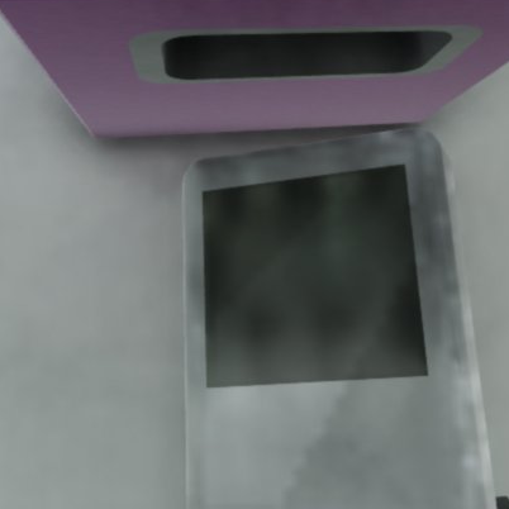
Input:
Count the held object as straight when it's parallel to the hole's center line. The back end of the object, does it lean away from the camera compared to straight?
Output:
No

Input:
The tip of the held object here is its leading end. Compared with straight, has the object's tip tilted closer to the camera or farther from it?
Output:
Farther from the camera.

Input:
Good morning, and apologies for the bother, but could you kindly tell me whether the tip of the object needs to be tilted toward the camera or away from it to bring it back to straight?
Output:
Toward

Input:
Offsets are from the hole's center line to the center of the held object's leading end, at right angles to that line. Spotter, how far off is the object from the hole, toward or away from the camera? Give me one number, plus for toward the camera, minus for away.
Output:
+1.9 mm
